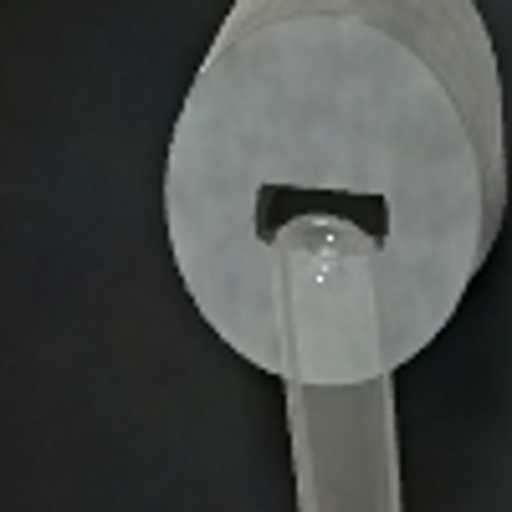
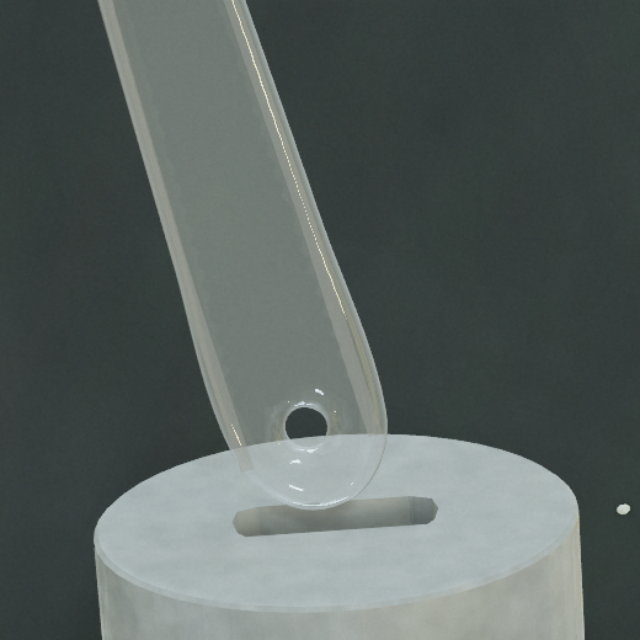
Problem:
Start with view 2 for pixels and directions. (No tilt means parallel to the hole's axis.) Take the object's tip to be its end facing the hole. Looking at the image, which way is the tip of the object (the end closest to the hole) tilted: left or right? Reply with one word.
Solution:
right

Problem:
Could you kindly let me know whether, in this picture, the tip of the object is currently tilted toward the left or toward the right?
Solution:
The tip is tilted toward the right.

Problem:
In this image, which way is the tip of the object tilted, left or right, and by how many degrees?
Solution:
Right, 14 degrees

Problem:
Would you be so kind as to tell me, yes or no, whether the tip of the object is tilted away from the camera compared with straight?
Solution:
No

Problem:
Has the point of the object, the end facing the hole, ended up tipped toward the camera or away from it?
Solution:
Toward the camera
